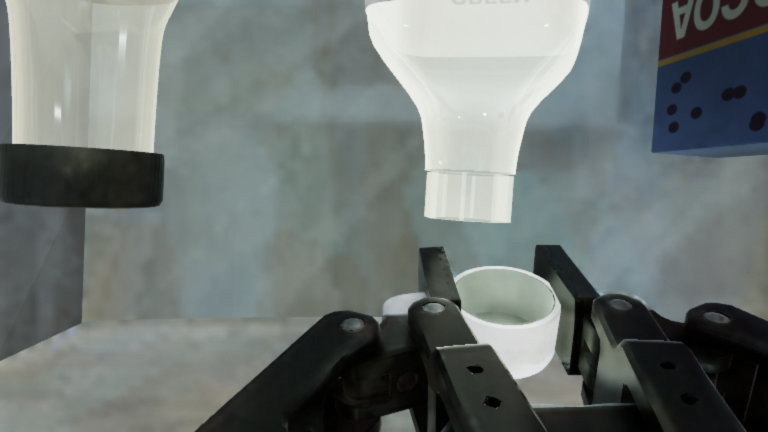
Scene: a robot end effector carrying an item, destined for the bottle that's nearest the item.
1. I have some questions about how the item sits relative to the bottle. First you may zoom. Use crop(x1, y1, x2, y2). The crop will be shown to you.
crop(310, 102, 640, 432)
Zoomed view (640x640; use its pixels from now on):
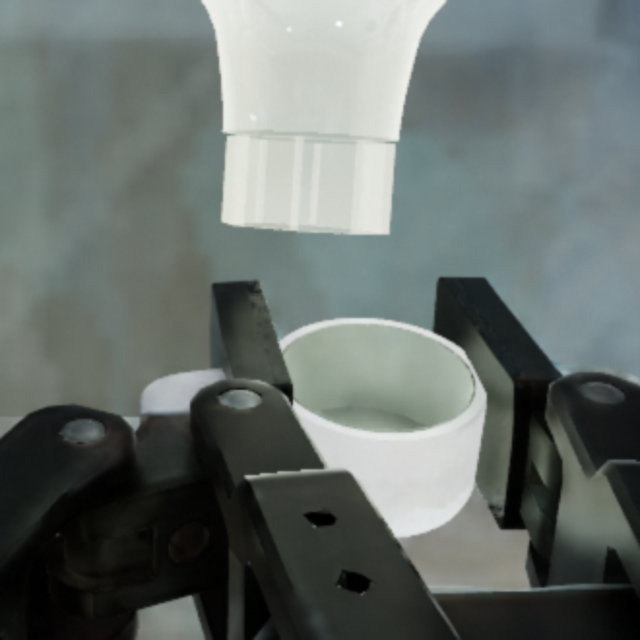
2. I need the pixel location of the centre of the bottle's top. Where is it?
[303, 227]
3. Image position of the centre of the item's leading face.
[374, 373]
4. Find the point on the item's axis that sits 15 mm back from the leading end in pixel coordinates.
[366, 460]
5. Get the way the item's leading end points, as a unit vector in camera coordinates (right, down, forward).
[-0.01, -0.90, -0.43]
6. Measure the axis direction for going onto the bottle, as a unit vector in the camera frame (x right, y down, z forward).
[0.06, -1.00, -0.05]
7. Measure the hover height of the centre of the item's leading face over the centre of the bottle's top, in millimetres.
19.1 mm
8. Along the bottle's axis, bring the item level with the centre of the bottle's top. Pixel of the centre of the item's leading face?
[384, 237]
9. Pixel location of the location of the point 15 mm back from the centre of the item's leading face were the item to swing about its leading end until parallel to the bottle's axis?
[367, 479]
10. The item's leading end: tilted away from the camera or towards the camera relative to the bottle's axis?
towards
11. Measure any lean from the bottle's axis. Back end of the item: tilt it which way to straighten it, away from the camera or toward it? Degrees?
Toward the camera, 23°
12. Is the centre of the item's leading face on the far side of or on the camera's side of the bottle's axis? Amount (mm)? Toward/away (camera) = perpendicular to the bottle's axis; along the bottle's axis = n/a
Can't tell exactly from this view: somewhere between 18.0 mm to the camera's side and 3.0 mm to the far side. I'd look again from closer, or from another side.
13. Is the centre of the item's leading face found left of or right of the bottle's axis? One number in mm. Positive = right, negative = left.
+11.6
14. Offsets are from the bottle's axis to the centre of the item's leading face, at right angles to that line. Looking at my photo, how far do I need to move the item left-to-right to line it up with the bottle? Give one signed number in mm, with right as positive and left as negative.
-11.6 mm
